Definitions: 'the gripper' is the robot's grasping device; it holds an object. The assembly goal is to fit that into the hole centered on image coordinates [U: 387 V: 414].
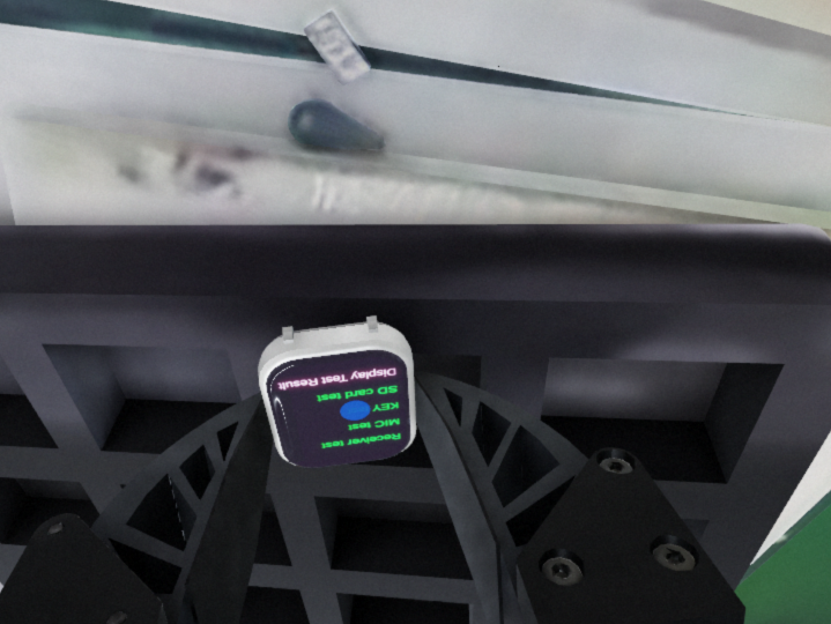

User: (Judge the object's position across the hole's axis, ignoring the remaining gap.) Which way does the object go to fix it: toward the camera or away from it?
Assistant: Away from the camera, 24 mm.

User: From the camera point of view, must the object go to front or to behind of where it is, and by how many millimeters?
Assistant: To behind, 24 mm

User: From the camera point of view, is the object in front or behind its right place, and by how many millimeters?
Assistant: In front, 24 mm

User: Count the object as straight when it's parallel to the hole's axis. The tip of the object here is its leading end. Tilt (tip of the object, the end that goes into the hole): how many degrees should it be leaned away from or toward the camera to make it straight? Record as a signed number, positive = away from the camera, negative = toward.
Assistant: -3°

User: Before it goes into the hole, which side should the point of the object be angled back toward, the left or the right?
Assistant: It should be angled back toward the right.

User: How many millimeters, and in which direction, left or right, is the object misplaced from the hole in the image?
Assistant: 14 mm, left

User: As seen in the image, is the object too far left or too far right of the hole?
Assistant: Too far left

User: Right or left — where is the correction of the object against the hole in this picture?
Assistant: Right
